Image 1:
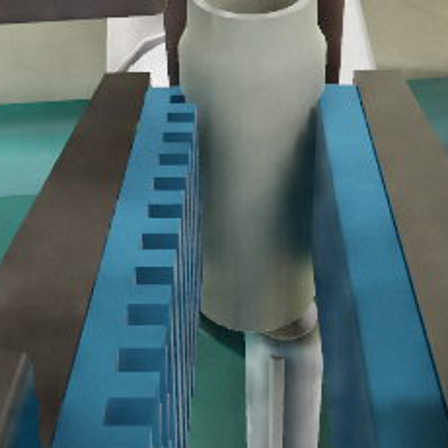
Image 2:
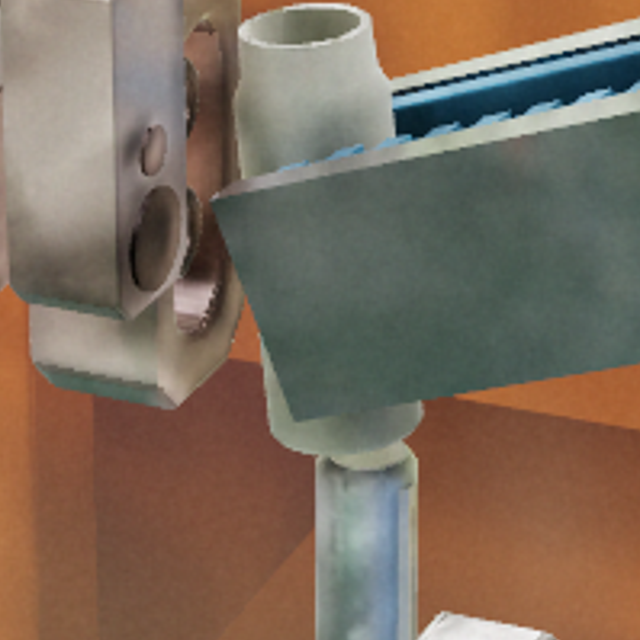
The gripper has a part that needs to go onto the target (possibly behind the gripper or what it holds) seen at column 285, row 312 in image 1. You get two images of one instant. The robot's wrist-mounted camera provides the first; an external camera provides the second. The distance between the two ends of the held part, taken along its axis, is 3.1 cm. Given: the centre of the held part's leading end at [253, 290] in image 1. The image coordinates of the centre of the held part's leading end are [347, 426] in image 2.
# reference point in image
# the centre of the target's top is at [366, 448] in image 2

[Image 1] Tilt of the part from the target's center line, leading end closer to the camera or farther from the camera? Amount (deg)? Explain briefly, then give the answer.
If it were straight, the part would be seen about 39° from end-on
It's seen about 45° from end-on
Its back end leans 45 - 39 = 6° farther from the camera, so its leading end points closer to the camera
Final answer: closer, 6°
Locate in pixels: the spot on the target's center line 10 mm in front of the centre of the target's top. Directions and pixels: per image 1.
[287, 239]
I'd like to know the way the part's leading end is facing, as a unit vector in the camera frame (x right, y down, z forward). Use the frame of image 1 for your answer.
[0.02, 0.76, 0.65]
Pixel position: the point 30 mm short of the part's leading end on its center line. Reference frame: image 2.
[304, 32]
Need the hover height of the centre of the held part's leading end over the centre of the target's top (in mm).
3.1 mm
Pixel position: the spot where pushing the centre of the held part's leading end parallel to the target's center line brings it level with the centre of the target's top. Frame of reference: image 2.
[347, 464]
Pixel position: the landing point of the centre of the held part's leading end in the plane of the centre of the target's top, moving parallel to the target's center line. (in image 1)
[253, 311]
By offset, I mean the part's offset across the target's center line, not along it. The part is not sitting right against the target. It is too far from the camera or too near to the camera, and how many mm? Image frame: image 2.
Too near to the camera, by 2.5 mm.
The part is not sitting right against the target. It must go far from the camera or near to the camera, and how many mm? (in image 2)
Far from the camera, by 2.5 mm.
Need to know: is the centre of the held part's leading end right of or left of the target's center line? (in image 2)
left
